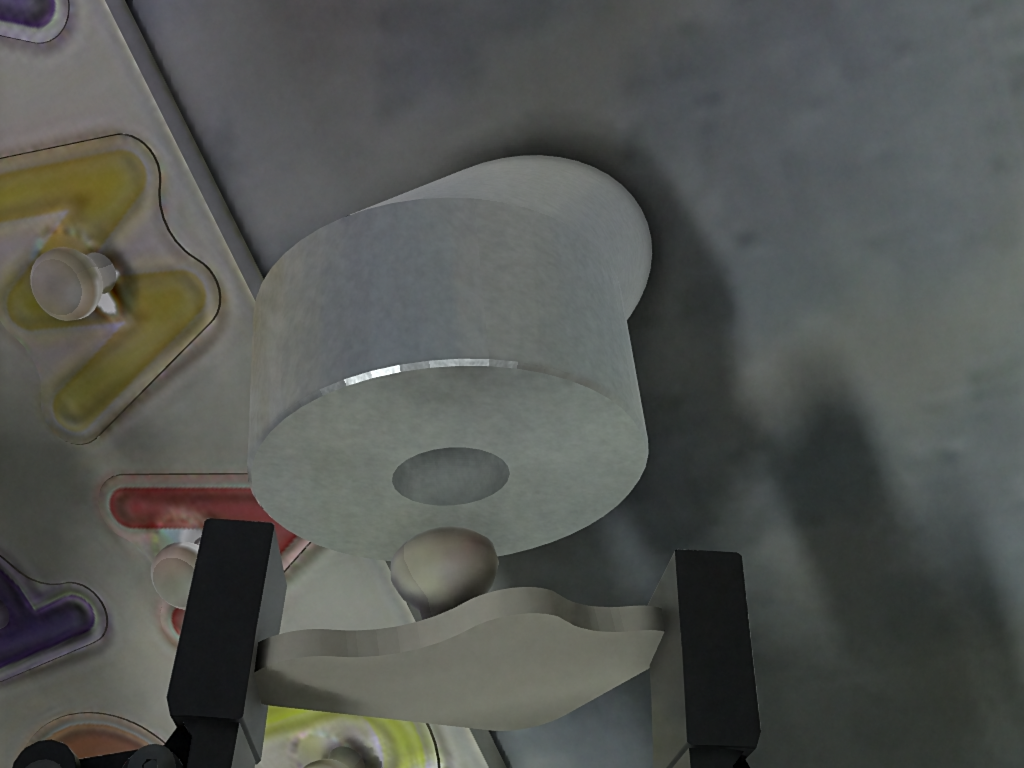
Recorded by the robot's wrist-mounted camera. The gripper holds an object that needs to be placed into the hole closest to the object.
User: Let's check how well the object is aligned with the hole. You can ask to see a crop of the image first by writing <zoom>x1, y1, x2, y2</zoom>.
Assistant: <zoom>250, 200, 760, 710</zoom>
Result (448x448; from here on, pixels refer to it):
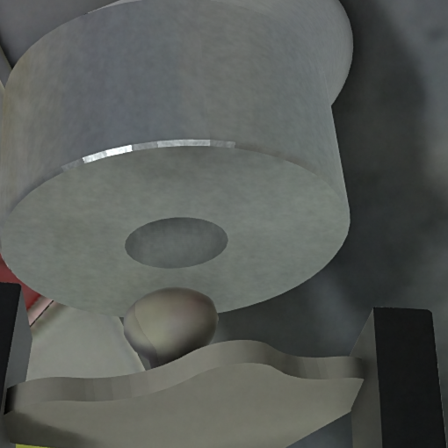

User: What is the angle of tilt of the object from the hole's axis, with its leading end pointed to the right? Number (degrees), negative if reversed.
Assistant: -5

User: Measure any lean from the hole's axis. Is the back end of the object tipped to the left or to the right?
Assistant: right

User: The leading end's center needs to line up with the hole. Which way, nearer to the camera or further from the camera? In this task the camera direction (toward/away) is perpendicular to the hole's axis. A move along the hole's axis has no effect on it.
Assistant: further

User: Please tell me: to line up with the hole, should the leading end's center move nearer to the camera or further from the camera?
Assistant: further

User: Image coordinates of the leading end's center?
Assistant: (166, 298)

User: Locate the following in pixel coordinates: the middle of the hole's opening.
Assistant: (176, 243)

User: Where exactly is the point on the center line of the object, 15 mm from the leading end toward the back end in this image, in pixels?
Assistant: (184, 404)

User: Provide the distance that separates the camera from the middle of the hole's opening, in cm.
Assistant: 15.3 cm

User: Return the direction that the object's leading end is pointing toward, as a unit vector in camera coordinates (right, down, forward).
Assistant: [-0.18, -0.80, 0.57]

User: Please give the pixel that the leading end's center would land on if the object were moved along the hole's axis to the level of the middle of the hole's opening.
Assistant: (161, 216)

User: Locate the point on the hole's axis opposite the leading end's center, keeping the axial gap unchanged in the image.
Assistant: (182, 323)

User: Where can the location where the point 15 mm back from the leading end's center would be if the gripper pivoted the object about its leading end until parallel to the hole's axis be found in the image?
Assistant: (173, 406)
